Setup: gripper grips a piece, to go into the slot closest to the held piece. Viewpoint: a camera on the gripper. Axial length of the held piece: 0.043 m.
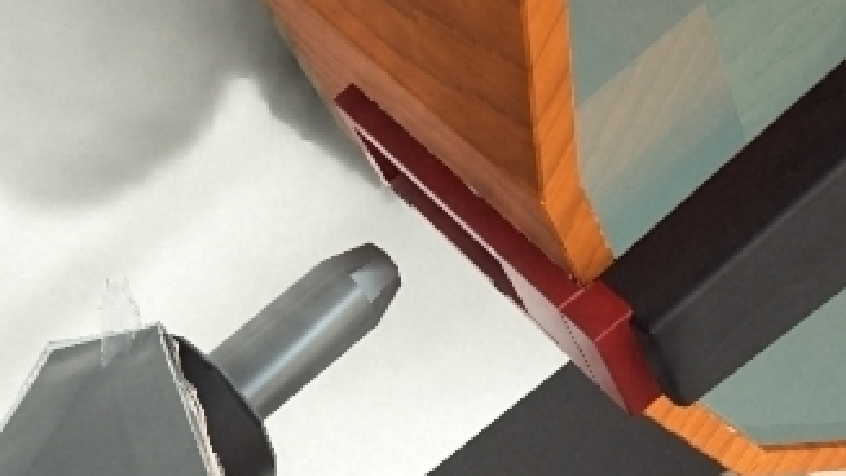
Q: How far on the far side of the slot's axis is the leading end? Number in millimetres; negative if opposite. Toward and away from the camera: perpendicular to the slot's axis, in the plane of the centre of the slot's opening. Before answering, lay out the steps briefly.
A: Leading end at (383, 263), slot at (440, 217)
Gap along the axis ≈ 8.5 mm
Pushed straight in, it lands at (452, 204)
Its miss has a component of 17.7 px toward the camera
Scale that way ≈ 1.32 px/mm
Offset = 17.7 / 1.32 = 13.4 mm
So: -13.4

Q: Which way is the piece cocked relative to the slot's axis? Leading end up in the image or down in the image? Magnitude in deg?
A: 0°

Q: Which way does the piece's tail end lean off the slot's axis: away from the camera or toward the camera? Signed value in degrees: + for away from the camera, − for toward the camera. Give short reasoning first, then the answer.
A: If it were straight, the piece would be seen about 86° from end-on
It's seen about 68° from end-on
Its tail end leans 86 - 68 = 18° toward the camera, so its leading end points away from the camera
So: -18
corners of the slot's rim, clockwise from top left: (358, 129), (496, 260), (526, 310), (391, 181)
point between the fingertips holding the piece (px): (118, 402)
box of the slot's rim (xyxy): [358, 129, 526, 310]
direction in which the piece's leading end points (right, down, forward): [0.76, -0.62, 0.19]
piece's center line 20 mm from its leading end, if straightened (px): (224, 396)
